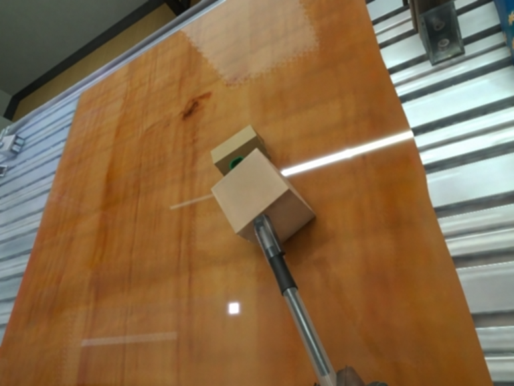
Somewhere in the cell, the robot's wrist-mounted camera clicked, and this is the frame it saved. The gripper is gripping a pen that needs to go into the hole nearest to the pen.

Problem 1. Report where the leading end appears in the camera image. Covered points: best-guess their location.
(260, 219)

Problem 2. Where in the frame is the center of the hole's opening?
(238, 164)

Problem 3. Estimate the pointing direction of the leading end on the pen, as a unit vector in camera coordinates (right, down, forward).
[-0.30, -0.63, 0.72]

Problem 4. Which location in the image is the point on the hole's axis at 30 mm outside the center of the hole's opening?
(243, 177)

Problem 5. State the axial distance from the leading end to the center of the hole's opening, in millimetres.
101.6 mm

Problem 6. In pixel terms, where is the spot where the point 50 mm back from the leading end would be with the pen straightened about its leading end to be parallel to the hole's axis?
(277, 262)

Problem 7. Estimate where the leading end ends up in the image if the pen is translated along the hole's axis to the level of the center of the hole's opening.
(238, 164)

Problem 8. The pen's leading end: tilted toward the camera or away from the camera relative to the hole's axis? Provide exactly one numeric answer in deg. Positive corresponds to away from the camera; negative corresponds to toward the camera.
-11

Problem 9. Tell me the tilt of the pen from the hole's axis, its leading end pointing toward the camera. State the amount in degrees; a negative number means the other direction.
11

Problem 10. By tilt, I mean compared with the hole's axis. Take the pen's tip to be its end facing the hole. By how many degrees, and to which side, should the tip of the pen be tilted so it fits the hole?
2° to the right
